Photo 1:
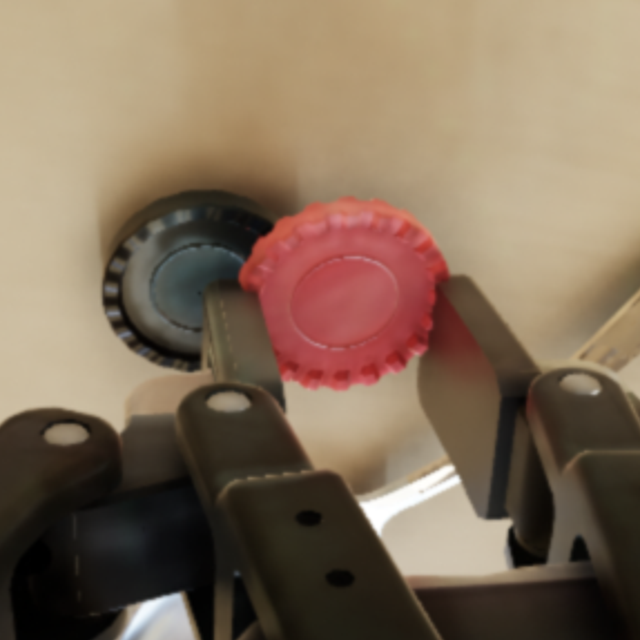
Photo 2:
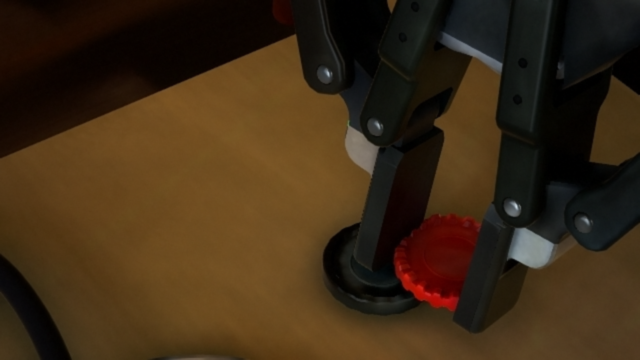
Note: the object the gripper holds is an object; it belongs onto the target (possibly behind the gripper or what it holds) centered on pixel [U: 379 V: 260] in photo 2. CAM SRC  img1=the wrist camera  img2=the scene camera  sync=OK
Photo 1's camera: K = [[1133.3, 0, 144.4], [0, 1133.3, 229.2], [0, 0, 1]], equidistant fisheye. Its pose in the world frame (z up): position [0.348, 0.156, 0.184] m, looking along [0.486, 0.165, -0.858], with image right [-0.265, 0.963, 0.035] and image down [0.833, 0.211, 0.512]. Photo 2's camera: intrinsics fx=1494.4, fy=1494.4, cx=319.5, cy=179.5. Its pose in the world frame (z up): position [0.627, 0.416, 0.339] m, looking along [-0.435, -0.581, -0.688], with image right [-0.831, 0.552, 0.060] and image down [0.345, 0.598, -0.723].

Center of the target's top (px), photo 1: x=203, y=294
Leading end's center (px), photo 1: x=340, y=287
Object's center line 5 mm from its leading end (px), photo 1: x=347, y=306
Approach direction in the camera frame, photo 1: [-0.04, -0.51, 0.86]
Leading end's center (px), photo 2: x=451, y=267
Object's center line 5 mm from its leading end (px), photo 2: x=454, y=255
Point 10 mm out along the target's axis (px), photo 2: x=382, y=235
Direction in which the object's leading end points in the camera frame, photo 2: [-0.07, 0.72, 0.69]
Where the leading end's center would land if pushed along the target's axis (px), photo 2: x=448, y=286
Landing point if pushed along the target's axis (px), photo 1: x=332, y=261
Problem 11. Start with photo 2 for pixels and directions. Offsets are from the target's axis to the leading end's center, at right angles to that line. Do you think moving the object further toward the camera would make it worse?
Yes
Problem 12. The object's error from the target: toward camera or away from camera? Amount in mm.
Toward camera, 5.8 mm.
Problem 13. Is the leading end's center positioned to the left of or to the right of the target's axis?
Right
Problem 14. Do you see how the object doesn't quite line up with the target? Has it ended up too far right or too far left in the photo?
It's ended up too far right.
